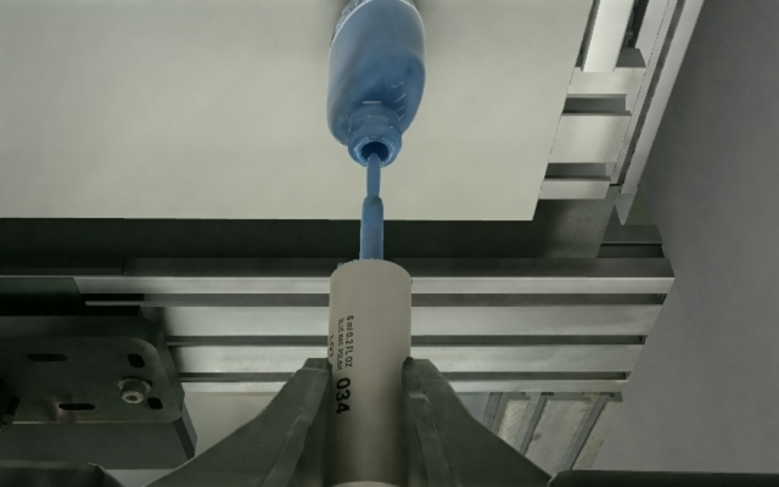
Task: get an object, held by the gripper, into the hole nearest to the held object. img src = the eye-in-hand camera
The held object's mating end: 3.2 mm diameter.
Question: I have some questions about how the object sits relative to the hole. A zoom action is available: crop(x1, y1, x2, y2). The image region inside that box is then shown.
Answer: crop(300, 110, 460, 270)
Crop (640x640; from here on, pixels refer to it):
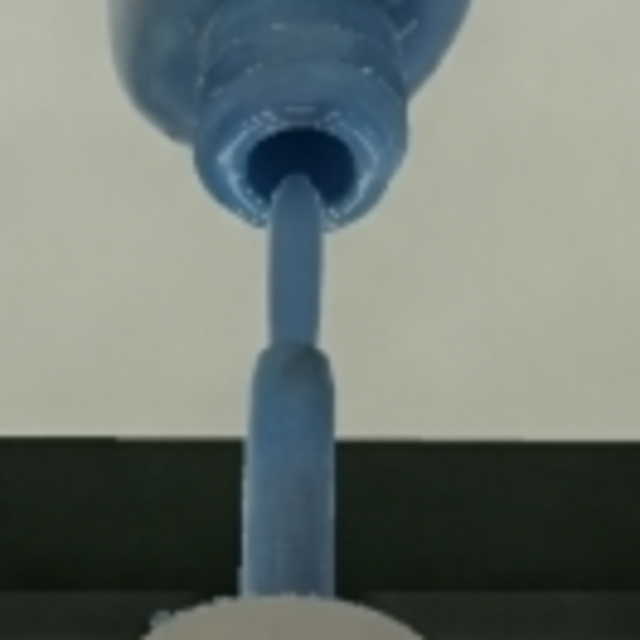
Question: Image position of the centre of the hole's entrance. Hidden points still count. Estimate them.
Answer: (300, 171)
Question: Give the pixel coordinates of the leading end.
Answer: (297, 180)
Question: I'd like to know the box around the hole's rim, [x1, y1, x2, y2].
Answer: [248, 130, 354, 210]
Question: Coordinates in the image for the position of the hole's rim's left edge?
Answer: (246, 170)
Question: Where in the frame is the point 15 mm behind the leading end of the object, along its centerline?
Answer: (292, 386)
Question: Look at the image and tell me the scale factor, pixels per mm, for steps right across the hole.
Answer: 17.2
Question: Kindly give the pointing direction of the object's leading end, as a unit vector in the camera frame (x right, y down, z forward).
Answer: [0.01, -0.82, 0.57]
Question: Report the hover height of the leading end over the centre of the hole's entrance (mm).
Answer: 1.0
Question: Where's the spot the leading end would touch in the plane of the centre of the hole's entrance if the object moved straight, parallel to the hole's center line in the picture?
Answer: (297, 168)
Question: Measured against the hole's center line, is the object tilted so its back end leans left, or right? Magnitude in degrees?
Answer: 1° left
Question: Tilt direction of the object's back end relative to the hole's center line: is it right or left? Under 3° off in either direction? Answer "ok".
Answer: ok
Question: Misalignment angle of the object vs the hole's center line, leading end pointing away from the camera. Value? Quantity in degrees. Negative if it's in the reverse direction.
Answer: -7
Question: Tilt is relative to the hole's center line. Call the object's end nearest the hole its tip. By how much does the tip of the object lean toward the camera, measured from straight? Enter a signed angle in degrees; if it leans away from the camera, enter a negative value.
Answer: 7°
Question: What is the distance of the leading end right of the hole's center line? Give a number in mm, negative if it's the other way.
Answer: -0.2
